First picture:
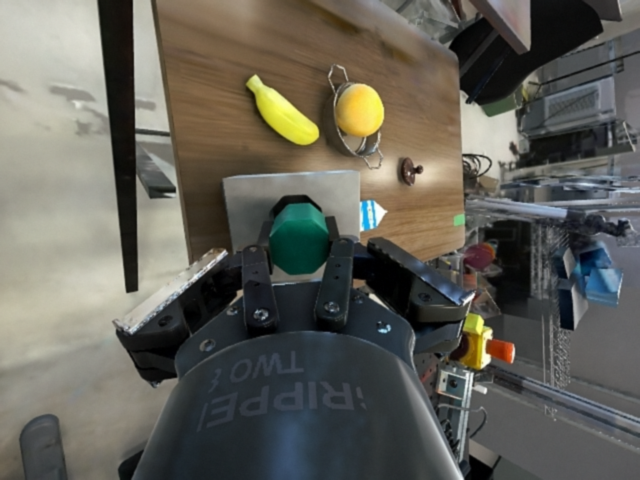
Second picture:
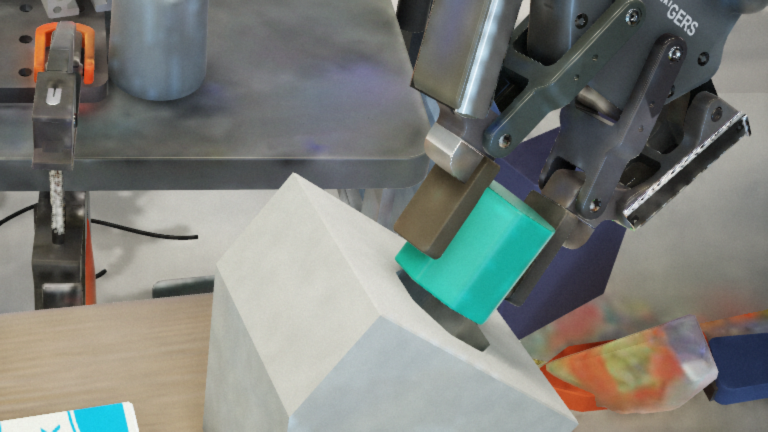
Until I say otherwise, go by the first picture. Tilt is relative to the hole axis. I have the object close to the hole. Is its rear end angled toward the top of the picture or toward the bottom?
Bottom

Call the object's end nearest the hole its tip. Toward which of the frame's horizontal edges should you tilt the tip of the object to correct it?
Toward the bottom edge

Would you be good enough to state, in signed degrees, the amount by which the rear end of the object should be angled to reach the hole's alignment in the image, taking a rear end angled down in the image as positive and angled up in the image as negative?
-6°

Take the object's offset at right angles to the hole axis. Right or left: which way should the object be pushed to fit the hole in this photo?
It should be pushed to the left.

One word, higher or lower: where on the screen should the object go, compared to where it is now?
higher

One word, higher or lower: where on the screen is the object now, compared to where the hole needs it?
lower

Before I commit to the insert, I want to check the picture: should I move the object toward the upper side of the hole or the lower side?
Move it toward the upper side in the picture.
